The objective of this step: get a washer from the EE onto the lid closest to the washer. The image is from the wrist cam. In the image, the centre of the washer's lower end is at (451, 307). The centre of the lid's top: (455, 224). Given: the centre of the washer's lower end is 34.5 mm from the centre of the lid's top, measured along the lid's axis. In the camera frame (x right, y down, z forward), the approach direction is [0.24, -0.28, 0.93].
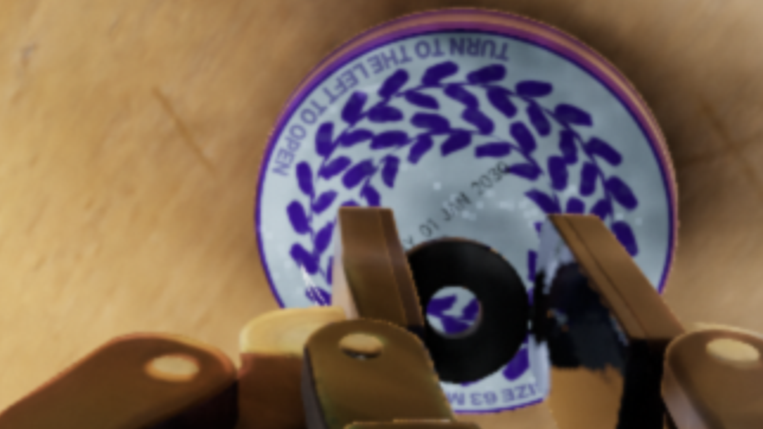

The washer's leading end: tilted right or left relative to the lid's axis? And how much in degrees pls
left, 11.1°
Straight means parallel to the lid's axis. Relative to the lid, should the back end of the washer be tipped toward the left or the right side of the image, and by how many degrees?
Toward the left side, 11.1 degrees
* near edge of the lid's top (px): (472, 67)
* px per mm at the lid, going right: 6.5
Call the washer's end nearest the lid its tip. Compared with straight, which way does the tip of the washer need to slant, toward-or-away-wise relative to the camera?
Toward the camera
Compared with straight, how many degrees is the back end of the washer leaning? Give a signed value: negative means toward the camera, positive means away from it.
-7.4°
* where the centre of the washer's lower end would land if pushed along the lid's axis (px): (460, 222)
